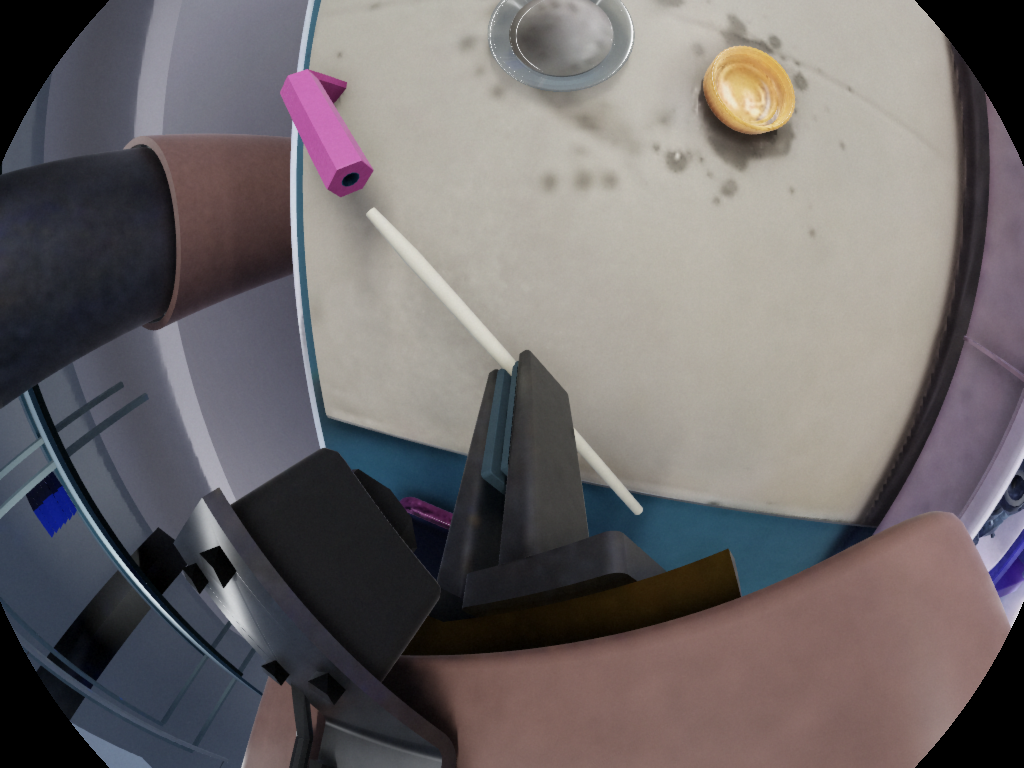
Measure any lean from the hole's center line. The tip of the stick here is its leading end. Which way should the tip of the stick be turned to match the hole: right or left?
Right
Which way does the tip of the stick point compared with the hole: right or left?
Left
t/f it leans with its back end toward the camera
false
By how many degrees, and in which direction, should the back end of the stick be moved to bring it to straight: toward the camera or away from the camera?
23°, toward the camera
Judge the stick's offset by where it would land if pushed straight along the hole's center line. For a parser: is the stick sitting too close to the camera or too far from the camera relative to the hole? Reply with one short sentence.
It is too close to the camera.
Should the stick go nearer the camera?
No
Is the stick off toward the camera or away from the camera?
toward the camera
